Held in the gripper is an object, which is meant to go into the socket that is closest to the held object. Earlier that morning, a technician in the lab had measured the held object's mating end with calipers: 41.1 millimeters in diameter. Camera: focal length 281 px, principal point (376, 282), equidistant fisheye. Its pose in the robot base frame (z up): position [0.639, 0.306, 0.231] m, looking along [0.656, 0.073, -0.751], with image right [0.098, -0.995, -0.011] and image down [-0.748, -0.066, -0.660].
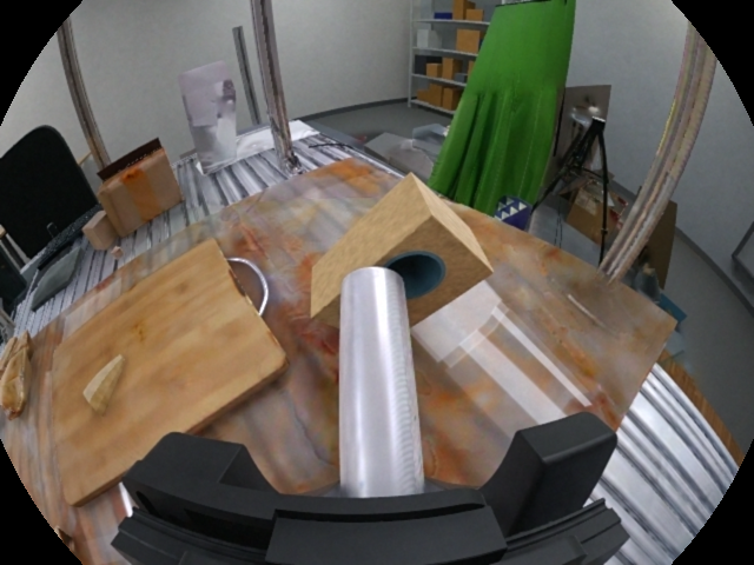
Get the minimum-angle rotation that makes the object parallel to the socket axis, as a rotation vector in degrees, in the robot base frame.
[-1, 6, 5]
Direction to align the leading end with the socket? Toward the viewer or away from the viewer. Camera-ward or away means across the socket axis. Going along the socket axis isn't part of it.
Away
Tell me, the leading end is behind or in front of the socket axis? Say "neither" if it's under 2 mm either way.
In front
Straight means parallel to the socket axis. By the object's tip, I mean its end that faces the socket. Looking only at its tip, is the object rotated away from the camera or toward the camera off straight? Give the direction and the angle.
Toward the camera, 5°
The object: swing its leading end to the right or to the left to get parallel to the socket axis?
Left
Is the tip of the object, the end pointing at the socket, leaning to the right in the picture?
Yes
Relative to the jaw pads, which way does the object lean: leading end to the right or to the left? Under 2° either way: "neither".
neither
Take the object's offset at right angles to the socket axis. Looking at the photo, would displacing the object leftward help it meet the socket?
No
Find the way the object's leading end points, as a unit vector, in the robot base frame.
[0.98, 0.14, 0.10]
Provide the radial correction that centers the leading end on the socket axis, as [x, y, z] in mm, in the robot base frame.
[6.1, -26.6, -0.4]
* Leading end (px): (372, 285)
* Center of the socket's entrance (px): (411, 277)
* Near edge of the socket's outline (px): (408, 255)
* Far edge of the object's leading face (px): (378, 301)
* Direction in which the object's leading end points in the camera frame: [-0.05, -0.81, 0.58]
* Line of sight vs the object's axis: 55°
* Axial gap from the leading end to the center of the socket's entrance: 3.9 mm
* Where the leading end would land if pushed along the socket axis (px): (371, 281)
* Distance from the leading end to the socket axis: 27.3 mm
